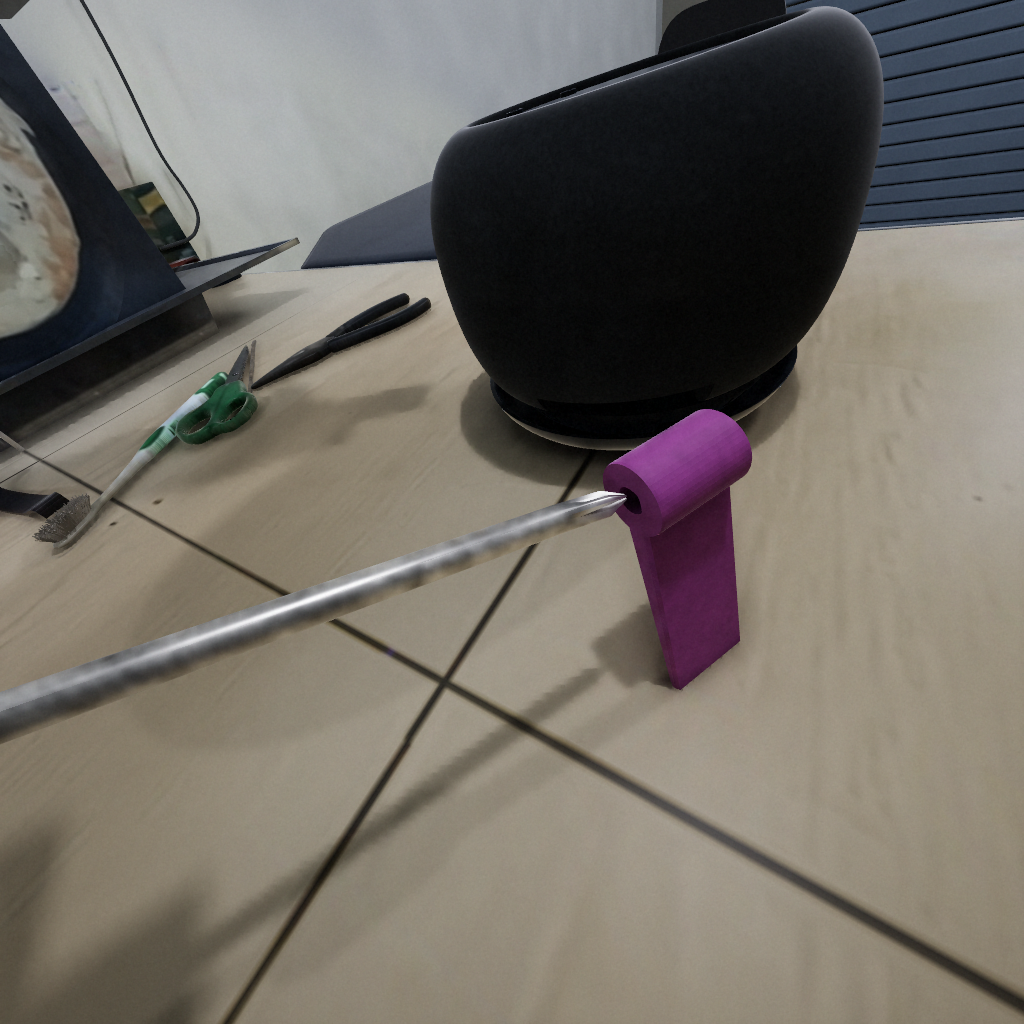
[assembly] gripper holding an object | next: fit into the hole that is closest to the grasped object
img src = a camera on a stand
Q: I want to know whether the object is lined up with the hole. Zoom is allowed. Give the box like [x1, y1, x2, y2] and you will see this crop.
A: [520, 440, 650, 570]
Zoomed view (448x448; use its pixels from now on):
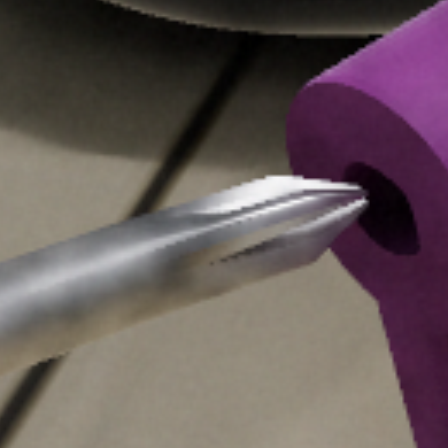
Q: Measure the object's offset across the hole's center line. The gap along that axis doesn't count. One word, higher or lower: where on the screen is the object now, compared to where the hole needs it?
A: higher
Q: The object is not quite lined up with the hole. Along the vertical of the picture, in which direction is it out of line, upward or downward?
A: Upward
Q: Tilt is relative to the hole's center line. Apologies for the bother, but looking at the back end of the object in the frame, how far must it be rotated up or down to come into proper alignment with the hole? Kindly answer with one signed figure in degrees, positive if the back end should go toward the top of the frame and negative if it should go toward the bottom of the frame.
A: -10°
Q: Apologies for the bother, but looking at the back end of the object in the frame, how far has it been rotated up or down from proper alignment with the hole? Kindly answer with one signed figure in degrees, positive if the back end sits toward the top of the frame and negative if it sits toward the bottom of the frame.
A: +10°
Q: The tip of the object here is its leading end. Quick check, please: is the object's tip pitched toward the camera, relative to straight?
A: No
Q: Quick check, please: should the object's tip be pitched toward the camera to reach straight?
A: Yes
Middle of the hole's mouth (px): (381, 209)
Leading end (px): (360, 196)
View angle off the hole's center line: 62°
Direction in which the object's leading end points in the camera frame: [0.87, -0.29, 0.39]
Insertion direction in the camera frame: [0.83, -0.50, 0.25]
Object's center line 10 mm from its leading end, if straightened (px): (224, 283)
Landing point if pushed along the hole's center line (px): (375, 186)
